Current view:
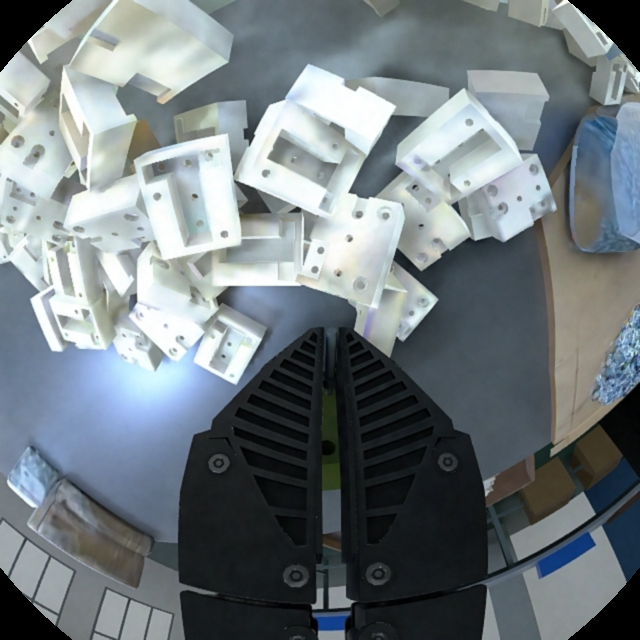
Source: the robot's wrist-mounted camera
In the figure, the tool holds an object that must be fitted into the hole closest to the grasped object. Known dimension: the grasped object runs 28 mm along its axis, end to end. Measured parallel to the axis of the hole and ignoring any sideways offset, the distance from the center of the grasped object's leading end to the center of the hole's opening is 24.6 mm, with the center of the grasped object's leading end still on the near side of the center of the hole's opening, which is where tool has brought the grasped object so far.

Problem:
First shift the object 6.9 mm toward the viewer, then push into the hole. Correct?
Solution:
No. Swing the object's tail end 6° away from the viewer, pivoting on its leading end. Then make that move, and slide it straight in.
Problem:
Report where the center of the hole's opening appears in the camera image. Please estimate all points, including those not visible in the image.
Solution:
(326, 447)
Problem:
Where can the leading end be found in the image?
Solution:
(328, 392)
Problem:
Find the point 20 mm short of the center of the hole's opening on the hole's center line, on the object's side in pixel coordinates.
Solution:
(328, 414)
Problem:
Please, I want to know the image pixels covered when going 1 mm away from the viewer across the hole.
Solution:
1.9
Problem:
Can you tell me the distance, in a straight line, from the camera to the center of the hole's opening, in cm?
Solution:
11.8 cm
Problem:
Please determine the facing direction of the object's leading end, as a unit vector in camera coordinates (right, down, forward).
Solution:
[-0.02, 0.84, 0.54]
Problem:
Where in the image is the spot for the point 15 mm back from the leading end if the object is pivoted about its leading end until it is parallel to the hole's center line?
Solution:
(330, 359)
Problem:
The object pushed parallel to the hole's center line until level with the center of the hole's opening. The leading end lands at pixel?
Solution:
(326, 435)
